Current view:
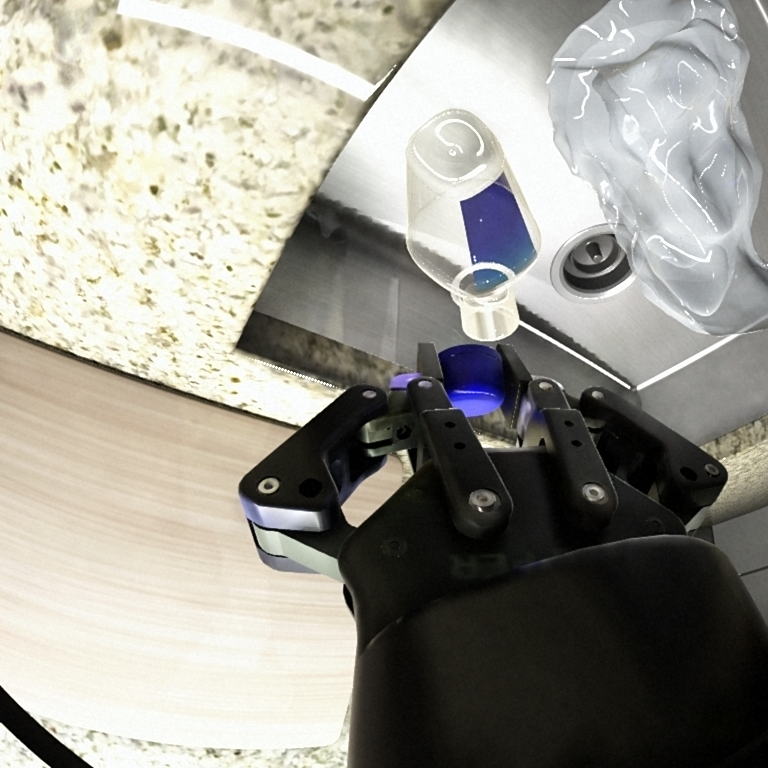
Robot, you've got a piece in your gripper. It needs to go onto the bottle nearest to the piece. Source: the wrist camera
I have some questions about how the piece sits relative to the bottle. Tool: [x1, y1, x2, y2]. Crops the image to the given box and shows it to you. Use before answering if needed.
[400, 260, 580, 440]
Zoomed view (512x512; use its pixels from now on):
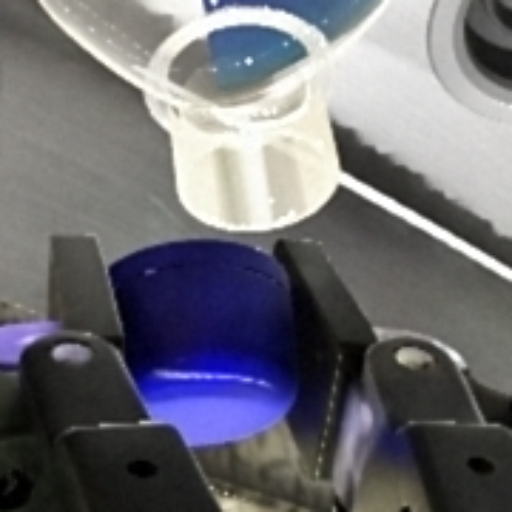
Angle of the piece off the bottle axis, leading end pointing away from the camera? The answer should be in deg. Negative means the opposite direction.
-4
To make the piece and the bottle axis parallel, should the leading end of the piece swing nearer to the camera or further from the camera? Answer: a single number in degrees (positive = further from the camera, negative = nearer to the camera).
4
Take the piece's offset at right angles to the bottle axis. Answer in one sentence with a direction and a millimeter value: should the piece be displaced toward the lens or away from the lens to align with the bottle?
It should be displaced 5 mm toward the lens.
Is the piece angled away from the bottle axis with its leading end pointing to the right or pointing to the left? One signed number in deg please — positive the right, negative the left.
0
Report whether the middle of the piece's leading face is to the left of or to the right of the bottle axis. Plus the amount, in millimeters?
13 mm left
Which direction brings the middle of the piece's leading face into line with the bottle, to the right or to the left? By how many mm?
13 mm right
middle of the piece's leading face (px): (189, 291)
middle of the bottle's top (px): (259, 180)
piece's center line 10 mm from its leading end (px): (194, 351)
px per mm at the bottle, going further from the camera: 4.1
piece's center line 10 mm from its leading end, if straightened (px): (194, 349)
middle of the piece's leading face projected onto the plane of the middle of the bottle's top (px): (181, 211)
